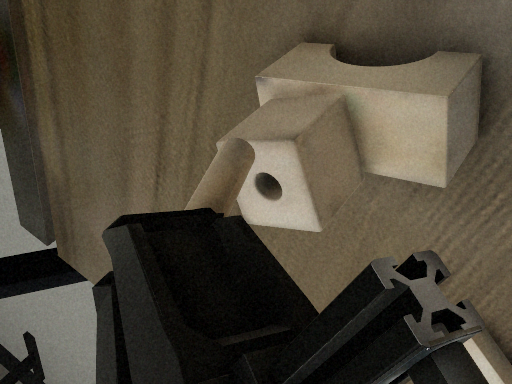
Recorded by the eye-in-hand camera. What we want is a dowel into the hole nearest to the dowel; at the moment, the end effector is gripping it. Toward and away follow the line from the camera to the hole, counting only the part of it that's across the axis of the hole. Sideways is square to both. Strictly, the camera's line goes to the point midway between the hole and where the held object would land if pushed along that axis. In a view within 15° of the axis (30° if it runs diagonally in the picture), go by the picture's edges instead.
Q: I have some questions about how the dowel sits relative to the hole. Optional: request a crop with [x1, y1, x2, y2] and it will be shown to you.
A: [130, 50, 350, 270]
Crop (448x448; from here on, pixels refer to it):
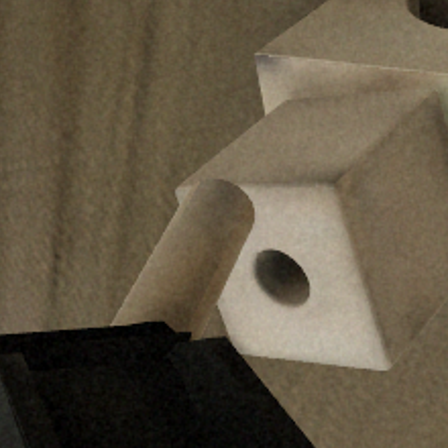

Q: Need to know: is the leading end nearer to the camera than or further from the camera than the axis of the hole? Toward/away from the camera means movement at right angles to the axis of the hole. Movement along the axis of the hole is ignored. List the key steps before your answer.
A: Leading end at (220, 208), hole at (280, 279)
Gap along the axis ≈ 10.6 mm
Pushed straight in, it lands at (267, 168)
Its miss has a component of 64.9 px nearer to the camera
Scale that way ≈ 4.83 px/mm
Offset = 64.9 / 4.83 = 13.4 mm
Answer: Nearer

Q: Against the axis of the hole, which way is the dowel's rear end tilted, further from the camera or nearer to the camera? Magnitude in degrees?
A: Nearer, 15 degrees

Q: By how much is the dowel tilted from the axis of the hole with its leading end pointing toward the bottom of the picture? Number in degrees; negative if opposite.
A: -14
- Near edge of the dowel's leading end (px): (240, 185)
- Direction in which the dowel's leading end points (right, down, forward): [0.25, -0.59, 0.77]
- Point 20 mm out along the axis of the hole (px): (195, 361)
